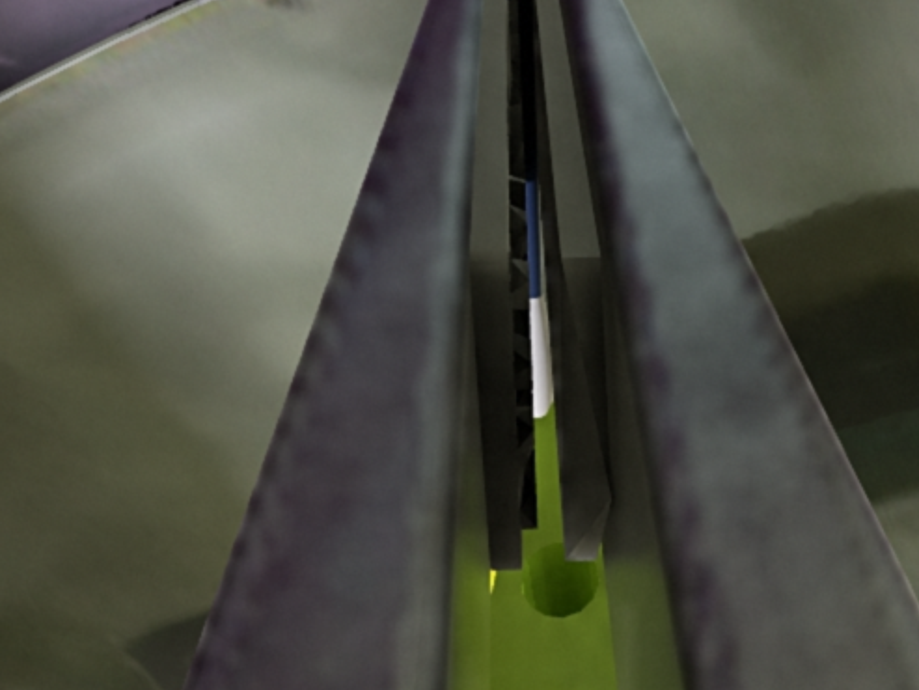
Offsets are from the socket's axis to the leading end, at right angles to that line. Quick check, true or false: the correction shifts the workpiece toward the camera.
False
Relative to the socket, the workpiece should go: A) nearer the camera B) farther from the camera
B
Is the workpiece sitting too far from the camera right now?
No
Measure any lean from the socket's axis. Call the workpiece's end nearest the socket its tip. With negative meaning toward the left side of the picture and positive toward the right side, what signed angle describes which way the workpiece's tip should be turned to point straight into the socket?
+6°
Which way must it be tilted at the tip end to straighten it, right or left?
right
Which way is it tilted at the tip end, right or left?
left
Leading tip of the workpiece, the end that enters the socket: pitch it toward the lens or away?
Away
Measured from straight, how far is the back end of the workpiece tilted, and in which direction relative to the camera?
10°, away from the camera
